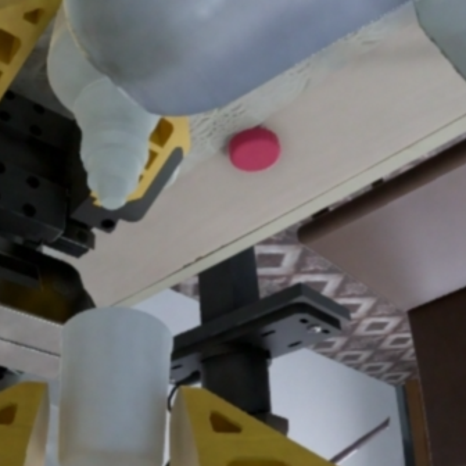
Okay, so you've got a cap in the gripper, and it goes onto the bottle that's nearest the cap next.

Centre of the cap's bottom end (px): (116, 339)
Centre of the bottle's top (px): (111, 203)
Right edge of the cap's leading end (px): (172, 341)
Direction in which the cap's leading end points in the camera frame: [0.04, -0.75, 0.66]
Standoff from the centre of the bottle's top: 33.9 mm
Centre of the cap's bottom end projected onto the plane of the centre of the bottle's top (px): (120, 212)
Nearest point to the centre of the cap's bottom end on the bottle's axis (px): (106, 332)

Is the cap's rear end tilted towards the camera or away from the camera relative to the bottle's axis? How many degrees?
Towards, 12 deg

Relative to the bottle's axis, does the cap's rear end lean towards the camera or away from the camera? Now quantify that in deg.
Towards, 12 deg

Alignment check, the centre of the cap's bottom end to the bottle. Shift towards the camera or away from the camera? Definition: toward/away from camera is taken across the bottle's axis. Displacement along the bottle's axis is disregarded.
Towards

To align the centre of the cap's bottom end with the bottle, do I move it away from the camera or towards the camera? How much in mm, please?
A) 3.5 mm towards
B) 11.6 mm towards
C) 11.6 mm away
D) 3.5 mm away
A

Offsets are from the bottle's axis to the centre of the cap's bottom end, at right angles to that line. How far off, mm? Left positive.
-2.2 mm

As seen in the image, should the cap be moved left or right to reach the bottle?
Left
